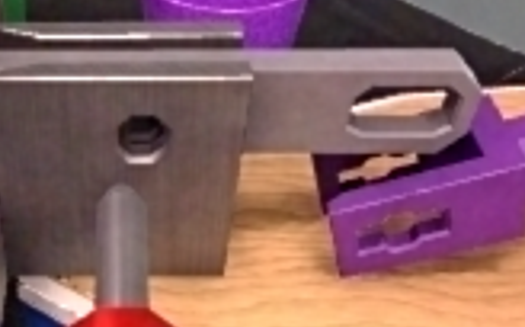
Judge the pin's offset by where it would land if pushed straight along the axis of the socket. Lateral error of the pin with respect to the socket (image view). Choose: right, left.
Left
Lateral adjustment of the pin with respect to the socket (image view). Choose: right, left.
Right
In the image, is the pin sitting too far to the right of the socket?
No
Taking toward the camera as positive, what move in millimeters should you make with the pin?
-7.4 mm
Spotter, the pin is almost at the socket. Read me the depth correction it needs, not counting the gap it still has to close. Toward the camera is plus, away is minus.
-7.4 mm
